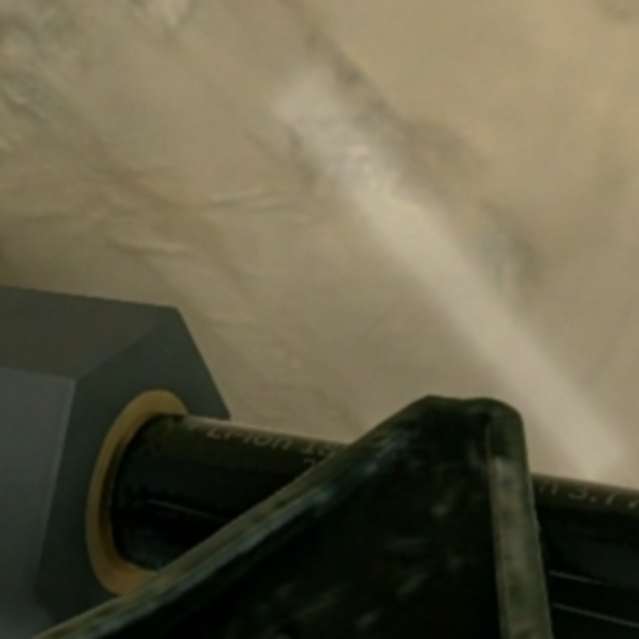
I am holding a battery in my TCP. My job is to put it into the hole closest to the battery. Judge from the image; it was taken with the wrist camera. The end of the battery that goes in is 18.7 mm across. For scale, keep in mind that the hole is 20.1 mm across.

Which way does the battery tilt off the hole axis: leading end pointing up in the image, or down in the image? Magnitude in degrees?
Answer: 0°
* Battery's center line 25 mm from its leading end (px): (338, 525)
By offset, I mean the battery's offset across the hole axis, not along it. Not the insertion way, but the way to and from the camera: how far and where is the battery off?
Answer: 6 mm too close to the camera
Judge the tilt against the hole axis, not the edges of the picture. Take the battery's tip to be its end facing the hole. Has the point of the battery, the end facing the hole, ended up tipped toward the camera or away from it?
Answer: Toward the camera
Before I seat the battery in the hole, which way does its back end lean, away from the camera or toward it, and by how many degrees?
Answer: Away from the camera, by 3 degrees.
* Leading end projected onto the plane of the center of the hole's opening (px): (120, 483)
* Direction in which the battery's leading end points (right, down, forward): [-0.94, -0.11, 0.33]
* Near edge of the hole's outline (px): (102, 483)
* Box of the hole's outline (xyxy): [98, 410, 186, 573]
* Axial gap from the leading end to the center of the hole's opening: 3 mm
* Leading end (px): (140, 487)
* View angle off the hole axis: 60°
